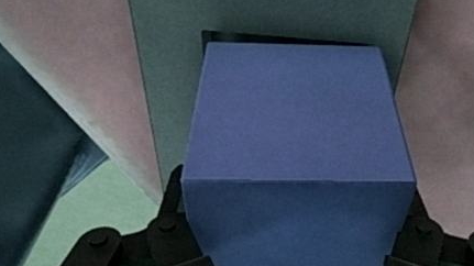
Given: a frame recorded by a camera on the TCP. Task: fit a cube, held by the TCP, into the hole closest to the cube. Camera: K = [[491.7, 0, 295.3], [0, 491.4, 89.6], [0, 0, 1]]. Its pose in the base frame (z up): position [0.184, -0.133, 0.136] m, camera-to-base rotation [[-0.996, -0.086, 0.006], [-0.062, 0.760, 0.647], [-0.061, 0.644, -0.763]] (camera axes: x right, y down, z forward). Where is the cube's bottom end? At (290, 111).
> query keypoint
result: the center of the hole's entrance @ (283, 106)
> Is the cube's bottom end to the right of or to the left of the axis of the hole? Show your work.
Leading end at (290, 111), hole at (283, 106)
Gap along the axis ≈ 3.5 mm
Pushed straight in, it lands at (291, 106)
Its miss has a component of 7.4 px to the right
Scale that way ≈ 2.3 px/mm
Offset = 7.4 / 2.3 = 3.2 mm
=> Right
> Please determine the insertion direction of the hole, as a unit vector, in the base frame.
[0.00, 0.00, -1.00]
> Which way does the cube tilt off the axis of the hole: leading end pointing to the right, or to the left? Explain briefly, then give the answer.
Leading end at (290, 111)
50 mm back along its center line: (293, 207)
If it were straight, that would be at (281, 207)
The difference has a component of 12.2 px to the right
At about 2.84 px/mm, that's 12.2 / 2.84 = 4.3 mm
Its tail end leans asin(4.3 / 50) = 5° that way, so its leading end points to the left
=> Left
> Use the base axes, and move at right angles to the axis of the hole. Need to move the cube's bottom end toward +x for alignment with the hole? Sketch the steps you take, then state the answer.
Move to the right ≈ -3.2 mm, along [-1.00, 0.03, 0.00]
Move further from the camera ≈ 0.4 mm, along [0.03, 1.00, 0.00]
x: -3.2 × -1.0 + 0.4 × 0.03 = 3.2 mm
=> Yes
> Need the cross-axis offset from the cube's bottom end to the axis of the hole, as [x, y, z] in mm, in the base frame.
[3.2, 0.3, 0.0]
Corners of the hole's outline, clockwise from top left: (201, 29), (375, 44), (350, 167), (210, 155)
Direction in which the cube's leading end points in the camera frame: [-0.03, -0.64, 0.76]
